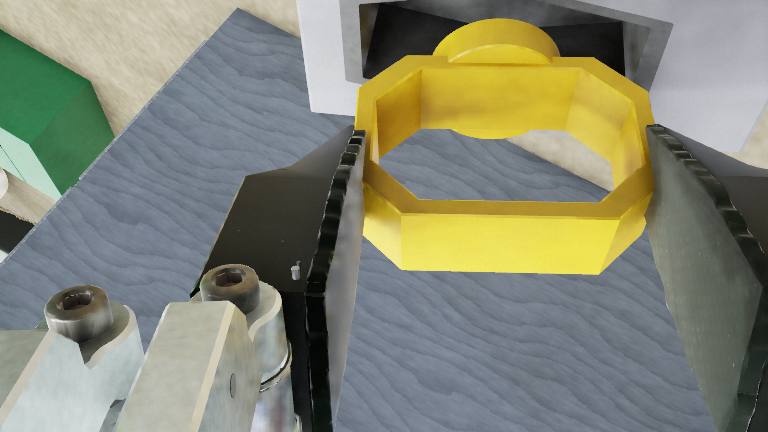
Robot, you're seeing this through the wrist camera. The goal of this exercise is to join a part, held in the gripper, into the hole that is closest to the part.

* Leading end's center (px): (494, 68)
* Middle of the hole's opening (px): (497, 54)
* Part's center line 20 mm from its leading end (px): (499, 152)
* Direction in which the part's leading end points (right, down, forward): [0.04, -0.82, 0.57]
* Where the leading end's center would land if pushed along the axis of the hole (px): (495, 55)
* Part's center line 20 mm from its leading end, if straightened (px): (487, 150)
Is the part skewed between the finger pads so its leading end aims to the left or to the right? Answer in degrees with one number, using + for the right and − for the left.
-1
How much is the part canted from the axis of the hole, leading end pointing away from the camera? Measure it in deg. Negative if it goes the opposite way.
-1
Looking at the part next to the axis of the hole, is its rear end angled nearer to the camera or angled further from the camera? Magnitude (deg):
1 degree further
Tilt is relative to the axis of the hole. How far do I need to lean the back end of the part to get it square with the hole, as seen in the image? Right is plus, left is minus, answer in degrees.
-6°
